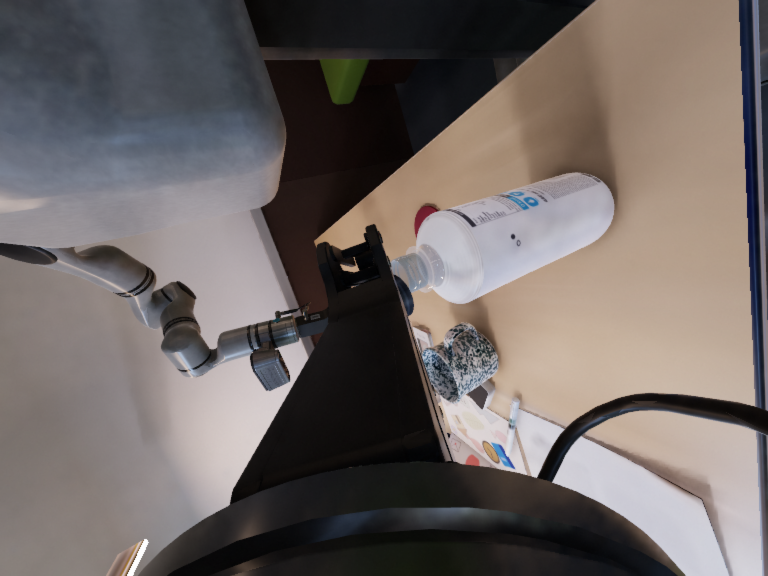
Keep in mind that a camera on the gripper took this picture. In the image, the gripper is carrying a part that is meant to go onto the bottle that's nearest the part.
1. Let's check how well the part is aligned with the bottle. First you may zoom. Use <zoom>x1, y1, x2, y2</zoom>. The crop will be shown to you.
<zoom>350, 200, 470, 320</zoom>
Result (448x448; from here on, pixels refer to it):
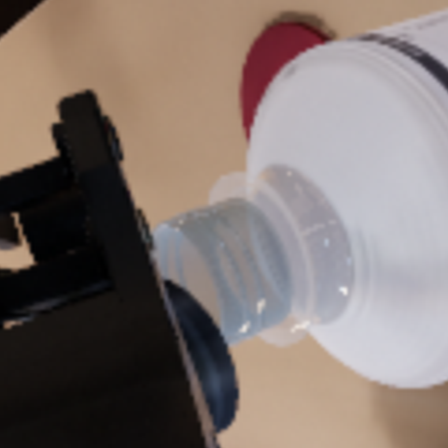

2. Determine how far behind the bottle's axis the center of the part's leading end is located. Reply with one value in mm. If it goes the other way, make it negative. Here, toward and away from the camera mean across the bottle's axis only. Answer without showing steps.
2.2

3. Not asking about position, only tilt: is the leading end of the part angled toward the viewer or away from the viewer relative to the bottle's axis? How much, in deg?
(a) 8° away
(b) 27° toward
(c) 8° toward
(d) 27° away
a
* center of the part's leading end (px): (179, 355)
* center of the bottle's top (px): (182, 288)
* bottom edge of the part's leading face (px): (217, 433)
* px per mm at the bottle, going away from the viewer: 2.5
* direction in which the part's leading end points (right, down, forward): [0.77, -0.40, 0.49]
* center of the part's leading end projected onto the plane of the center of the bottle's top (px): (199, 346)
